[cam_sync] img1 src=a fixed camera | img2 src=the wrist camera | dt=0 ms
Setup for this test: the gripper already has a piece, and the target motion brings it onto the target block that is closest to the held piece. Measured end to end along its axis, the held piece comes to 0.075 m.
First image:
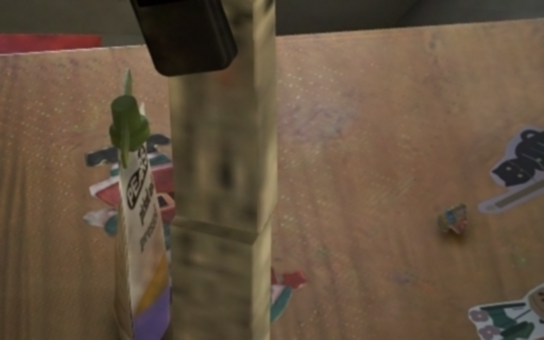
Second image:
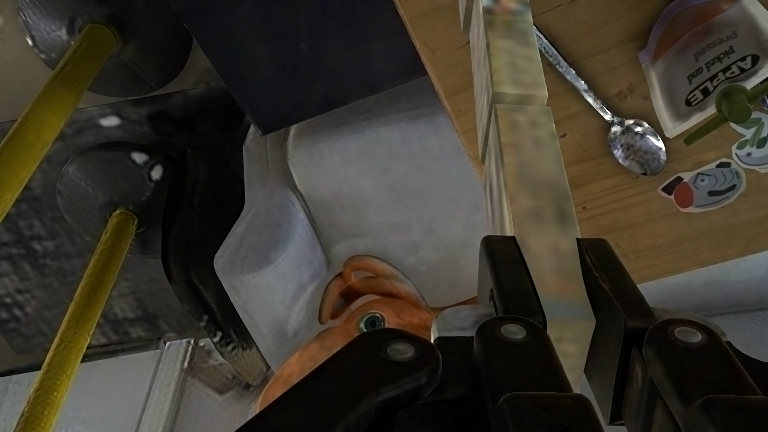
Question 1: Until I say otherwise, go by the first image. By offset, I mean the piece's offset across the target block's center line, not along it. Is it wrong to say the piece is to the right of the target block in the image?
No
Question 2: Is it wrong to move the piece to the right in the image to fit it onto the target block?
Yes
